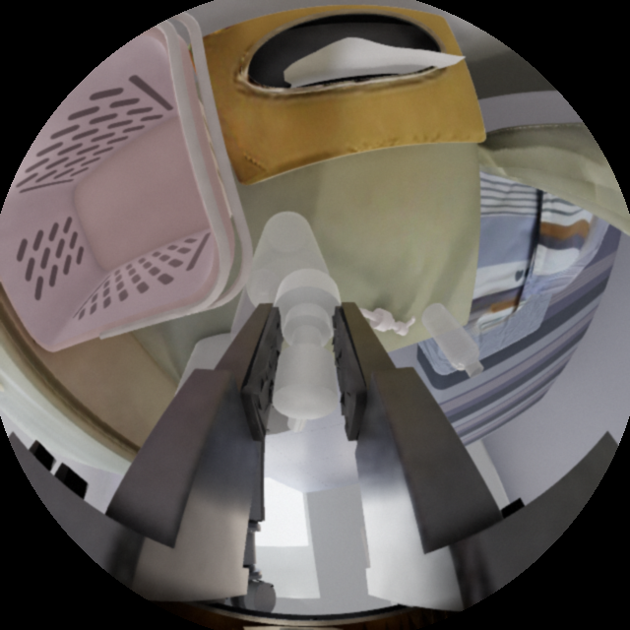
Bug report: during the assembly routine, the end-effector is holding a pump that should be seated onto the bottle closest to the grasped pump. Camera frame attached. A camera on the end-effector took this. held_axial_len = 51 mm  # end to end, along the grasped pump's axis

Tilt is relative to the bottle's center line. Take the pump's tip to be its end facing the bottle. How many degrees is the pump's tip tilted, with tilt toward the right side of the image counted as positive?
7°
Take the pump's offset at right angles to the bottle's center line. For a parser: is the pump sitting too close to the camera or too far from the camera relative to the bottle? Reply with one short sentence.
It is too close to the camera.
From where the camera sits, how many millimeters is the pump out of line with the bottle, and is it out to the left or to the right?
8.7 mm, to the right
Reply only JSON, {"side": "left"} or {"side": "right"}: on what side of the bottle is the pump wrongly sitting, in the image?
{"side": "right"}
